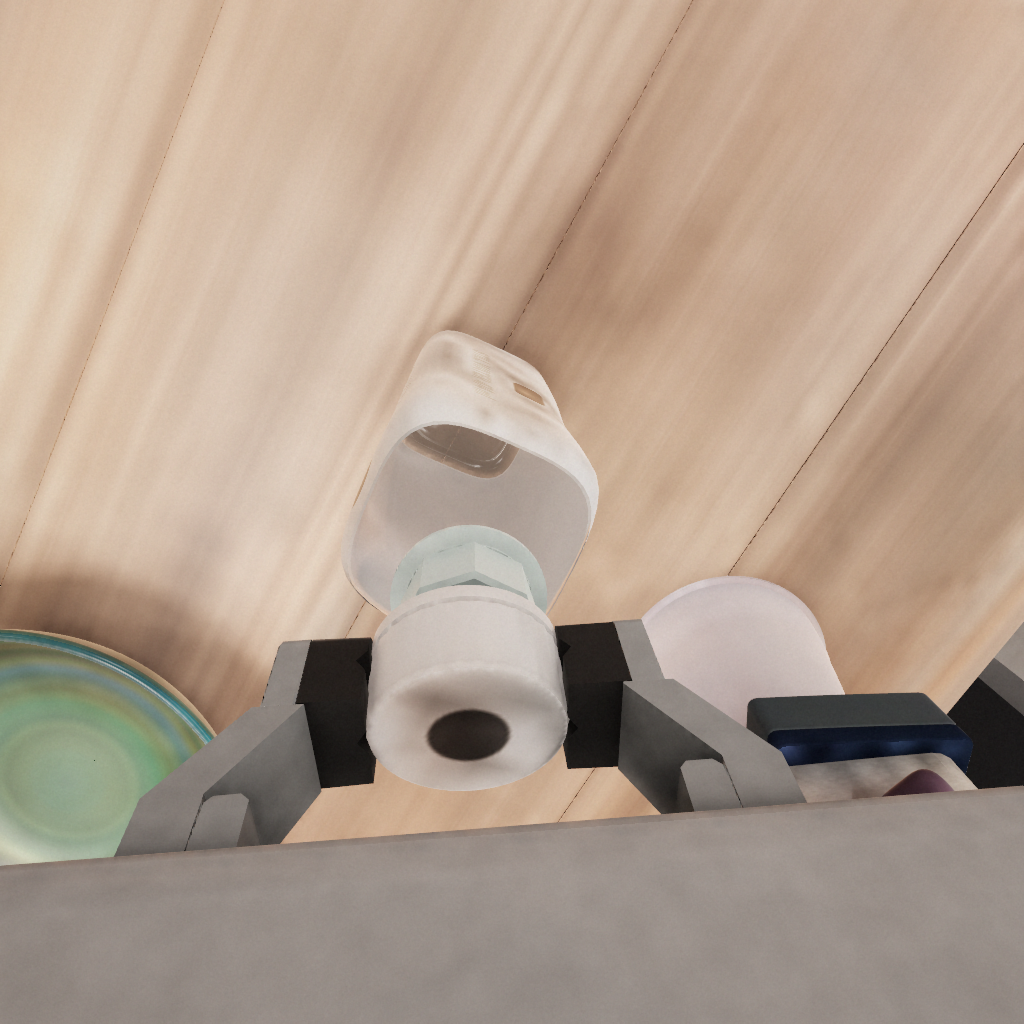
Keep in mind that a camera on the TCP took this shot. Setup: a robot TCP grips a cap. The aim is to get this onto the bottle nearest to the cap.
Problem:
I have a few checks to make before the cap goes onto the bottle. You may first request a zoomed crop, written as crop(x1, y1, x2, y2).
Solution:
crop(340, 530, 600, 790)
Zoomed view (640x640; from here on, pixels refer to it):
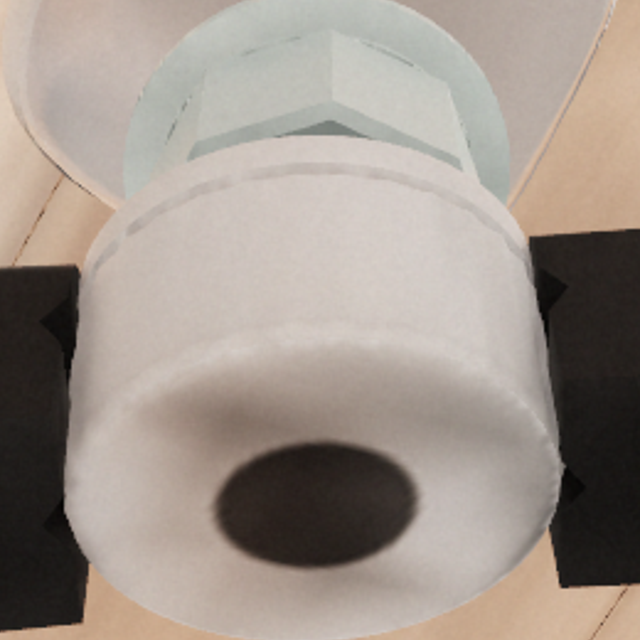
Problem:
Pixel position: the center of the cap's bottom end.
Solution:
[308, 297]
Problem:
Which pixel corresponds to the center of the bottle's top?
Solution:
[318, 266]
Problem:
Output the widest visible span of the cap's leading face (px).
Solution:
456 px
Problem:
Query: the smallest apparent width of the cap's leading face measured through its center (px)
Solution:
309 px
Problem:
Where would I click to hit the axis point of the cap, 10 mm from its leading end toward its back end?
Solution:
[313, 412]
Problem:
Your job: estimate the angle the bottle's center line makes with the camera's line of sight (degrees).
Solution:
29°
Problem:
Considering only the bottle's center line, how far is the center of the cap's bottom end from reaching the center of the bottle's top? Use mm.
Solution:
5.1 mm
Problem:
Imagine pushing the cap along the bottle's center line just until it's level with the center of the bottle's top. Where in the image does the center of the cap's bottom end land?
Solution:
[309, 261]
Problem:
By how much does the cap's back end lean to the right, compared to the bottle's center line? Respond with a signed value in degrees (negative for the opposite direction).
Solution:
2
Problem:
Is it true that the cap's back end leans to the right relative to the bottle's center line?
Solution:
Yes
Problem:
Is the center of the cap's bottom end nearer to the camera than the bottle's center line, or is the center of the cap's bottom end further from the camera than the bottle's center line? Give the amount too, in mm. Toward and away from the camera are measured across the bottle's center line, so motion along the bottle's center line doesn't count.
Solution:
Nearer, 0.4 mm
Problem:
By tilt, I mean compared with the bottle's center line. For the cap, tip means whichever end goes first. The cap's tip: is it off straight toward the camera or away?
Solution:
Toward, by 18°.
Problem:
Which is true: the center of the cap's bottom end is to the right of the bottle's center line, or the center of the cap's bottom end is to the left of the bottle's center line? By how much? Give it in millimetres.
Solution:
Left, 0.7 mm
